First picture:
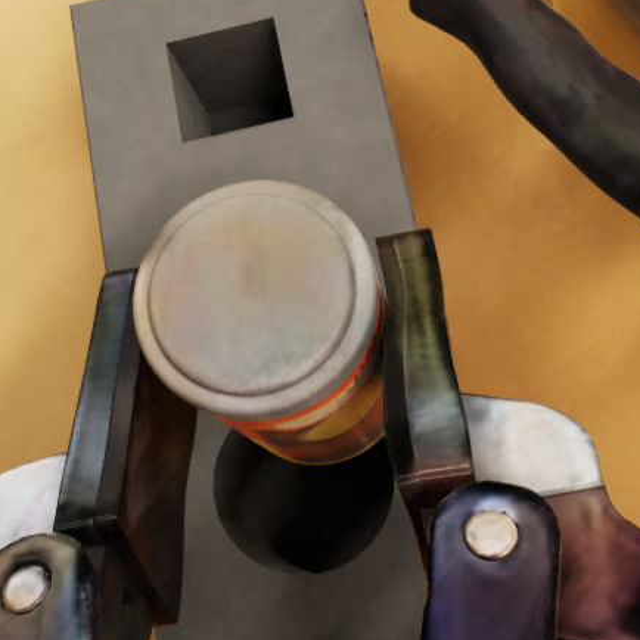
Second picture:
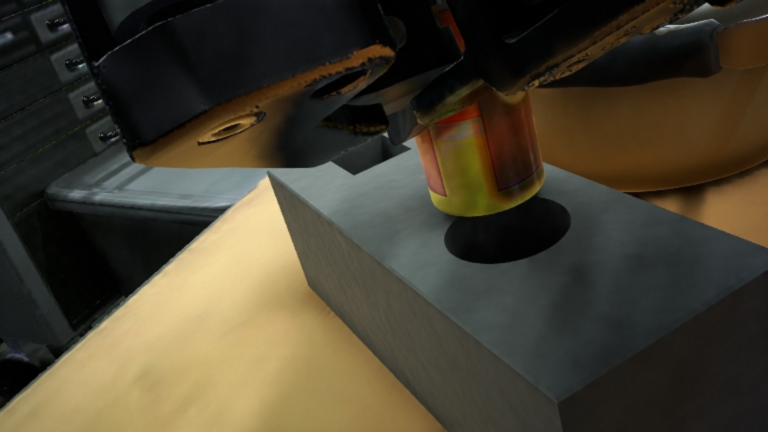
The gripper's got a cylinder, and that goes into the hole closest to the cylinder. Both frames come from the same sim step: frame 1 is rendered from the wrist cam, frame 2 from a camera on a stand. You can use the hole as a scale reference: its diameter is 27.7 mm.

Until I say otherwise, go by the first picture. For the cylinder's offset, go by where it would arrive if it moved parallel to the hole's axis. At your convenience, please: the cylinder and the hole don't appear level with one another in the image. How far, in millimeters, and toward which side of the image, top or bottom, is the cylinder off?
Toward the top, 15.1 mm

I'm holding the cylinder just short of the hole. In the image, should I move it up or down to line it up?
down

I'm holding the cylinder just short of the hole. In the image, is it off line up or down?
up

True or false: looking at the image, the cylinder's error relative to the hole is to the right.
True
